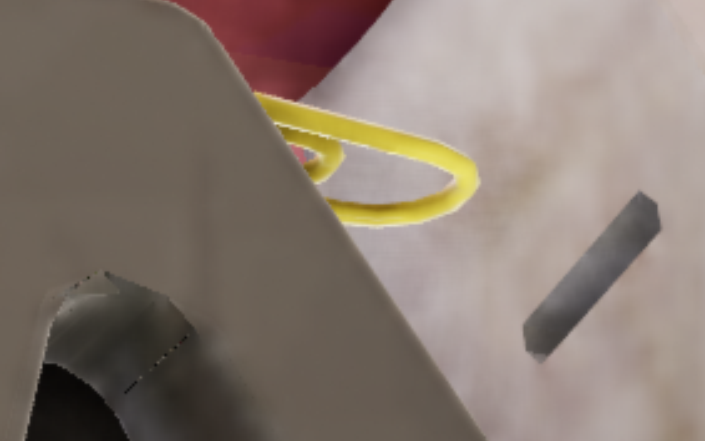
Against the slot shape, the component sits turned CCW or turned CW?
CW
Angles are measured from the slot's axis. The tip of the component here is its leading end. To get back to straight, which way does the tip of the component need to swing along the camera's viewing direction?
Away from the camera
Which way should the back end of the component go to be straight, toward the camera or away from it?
Toward the camera, by 2°.
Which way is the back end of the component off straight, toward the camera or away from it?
Away from the camera, by 2°.
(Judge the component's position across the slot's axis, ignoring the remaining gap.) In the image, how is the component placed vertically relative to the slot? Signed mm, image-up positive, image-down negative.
+2 mm
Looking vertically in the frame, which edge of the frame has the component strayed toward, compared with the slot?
The top edge
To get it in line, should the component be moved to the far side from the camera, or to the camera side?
To the camera side, 6 mm.
